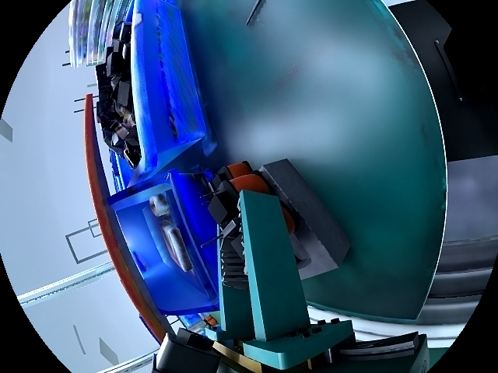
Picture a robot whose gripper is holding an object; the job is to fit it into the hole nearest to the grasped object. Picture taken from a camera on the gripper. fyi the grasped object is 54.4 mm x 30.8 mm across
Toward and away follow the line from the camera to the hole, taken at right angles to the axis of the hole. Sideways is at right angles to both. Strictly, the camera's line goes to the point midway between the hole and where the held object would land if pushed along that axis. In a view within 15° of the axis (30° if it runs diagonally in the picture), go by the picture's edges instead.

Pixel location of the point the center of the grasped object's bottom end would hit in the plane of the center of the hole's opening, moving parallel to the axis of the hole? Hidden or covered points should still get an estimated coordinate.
[272, 204]
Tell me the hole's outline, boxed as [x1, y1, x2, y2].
[256, 209, 311, 270]
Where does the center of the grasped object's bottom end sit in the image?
[268, 206]
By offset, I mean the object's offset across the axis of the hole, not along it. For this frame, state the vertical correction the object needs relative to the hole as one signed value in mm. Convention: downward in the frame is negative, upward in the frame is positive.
-29 mm
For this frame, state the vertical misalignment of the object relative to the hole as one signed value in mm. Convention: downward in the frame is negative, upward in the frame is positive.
+29 mm
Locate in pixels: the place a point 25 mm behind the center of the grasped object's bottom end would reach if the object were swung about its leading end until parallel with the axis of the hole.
[244, 219]
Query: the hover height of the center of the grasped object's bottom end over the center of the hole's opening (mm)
5 mm
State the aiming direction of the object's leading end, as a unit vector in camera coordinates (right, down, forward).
[0.69, -0.28, 0.67]
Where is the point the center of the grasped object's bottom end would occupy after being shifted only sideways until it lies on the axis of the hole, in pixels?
[278, 245]
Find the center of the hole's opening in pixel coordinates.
[282, 242]
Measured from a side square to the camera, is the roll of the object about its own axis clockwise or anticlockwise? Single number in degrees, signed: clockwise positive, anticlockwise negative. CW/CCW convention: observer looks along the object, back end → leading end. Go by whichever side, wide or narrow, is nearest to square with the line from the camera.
-9
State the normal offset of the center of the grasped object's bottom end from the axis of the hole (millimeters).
33 mm
